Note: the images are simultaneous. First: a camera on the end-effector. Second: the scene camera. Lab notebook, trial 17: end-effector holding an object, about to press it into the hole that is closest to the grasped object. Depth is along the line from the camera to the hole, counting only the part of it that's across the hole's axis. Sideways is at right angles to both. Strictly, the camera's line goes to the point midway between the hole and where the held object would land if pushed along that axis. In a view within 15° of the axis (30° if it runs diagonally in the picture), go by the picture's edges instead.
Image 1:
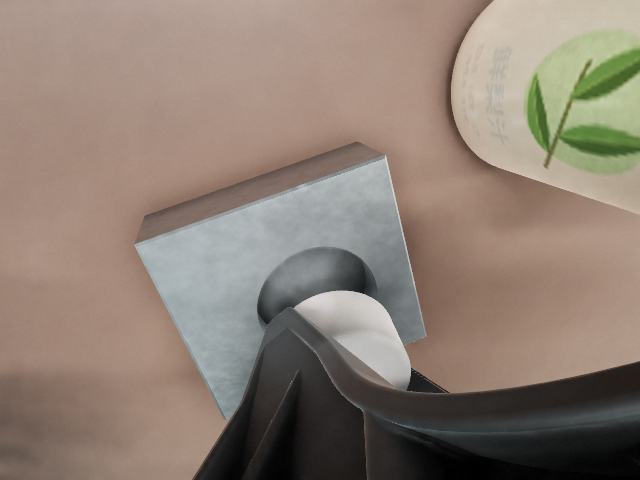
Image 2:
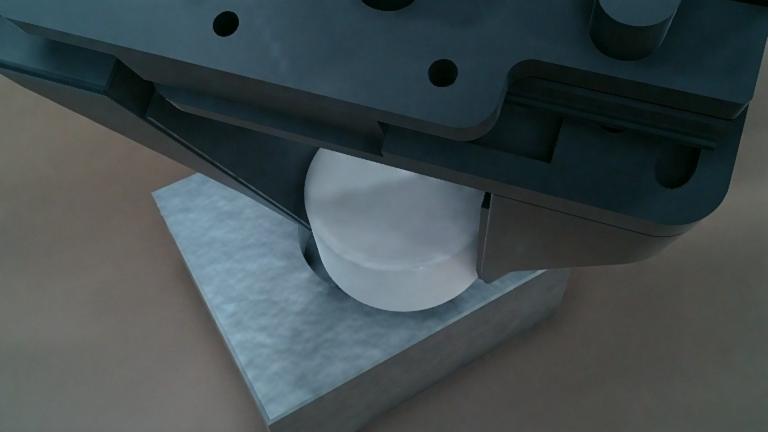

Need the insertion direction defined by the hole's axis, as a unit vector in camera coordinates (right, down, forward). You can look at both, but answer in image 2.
[0.03, 0.62, 0.79]
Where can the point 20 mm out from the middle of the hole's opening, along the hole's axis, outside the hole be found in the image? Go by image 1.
(335, 337)
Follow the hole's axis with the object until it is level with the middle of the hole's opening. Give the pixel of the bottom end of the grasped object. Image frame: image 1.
(327, 326)
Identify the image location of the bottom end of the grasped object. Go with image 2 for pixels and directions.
(404, 230)
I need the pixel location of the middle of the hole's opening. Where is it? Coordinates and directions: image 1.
(319, 304)
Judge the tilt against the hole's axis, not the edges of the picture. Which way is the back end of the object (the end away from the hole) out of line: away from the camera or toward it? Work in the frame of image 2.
Toward it
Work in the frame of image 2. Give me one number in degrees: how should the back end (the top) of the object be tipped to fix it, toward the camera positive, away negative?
-8°
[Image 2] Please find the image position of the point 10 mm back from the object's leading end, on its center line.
(402, 206)
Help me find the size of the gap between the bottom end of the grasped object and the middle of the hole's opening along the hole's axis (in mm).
8.6
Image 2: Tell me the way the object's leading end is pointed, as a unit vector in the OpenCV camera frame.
[0.08, 0.50, 0.86]
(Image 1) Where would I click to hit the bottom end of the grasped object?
(334, 340)
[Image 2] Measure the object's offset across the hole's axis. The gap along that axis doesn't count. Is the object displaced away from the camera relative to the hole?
No
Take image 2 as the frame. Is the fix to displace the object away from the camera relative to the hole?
Yes
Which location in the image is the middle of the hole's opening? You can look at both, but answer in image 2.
(383, 225)
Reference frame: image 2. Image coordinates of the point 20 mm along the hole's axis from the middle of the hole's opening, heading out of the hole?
(380, 169)
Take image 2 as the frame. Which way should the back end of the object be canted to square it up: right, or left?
It should be canted right.
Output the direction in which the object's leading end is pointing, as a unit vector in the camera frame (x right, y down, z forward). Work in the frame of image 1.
[-0.16, -0.46, 0.87]
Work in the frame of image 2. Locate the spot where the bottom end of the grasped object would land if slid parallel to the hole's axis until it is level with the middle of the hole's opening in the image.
(405, 252)
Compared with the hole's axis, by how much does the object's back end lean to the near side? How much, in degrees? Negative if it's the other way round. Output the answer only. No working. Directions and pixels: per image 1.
-4
